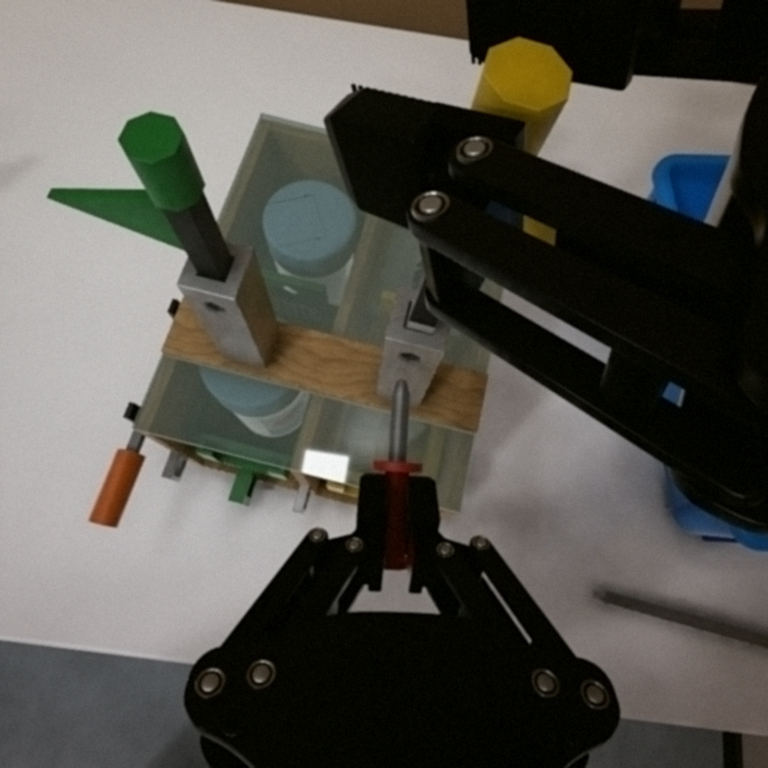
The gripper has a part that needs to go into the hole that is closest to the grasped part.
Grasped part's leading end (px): [401, 380]
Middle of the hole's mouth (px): [410, 358]
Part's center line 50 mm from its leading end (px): [393, 534]
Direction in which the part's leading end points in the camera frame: [0.06, -0.99, 0.14]
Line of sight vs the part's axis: 82 degrees
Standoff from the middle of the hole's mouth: 9.6 mm
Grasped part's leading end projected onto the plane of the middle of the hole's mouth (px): [408, 354]

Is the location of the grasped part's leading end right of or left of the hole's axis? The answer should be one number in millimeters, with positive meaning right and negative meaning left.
-1.0

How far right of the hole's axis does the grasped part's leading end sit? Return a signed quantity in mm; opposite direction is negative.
-1.0

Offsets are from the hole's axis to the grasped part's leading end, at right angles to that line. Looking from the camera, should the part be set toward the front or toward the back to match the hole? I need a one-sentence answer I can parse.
It should be set toward the back.

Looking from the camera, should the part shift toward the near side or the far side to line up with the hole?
Far side

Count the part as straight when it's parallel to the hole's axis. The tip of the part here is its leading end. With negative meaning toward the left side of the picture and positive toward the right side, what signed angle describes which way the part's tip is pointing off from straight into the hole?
-11°

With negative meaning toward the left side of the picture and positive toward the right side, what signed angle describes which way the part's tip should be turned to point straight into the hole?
+11°

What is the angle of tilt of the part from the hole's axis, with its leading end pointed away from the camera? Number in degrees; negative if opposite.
-10

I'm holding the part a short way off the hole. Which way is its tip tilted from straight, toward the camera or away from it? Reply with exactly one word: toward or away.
toward
